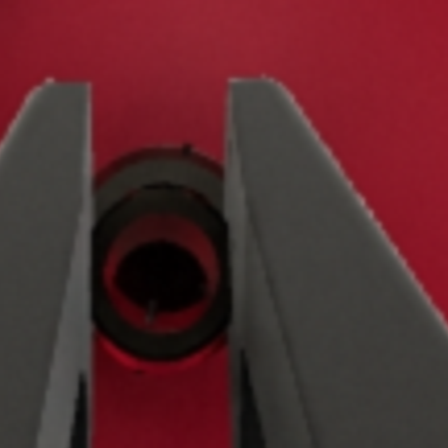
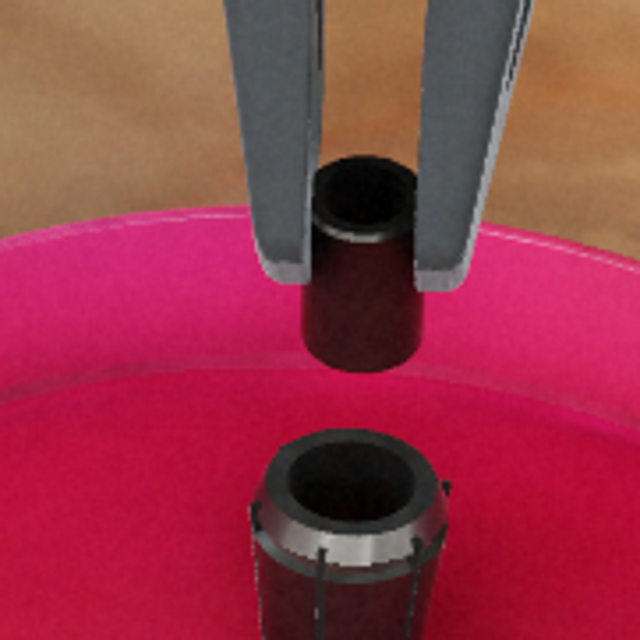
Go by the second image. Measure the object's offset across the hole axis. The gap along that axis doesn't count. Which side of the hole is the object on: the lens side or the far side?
the far side
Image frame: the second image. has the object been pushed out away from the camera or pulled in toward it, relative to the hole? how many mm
pushed out away from the camera, 1.7 mm
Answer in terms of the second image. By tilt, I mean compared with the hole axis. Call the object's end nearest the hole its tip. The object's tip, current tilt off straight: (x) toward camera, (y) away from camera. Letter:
y
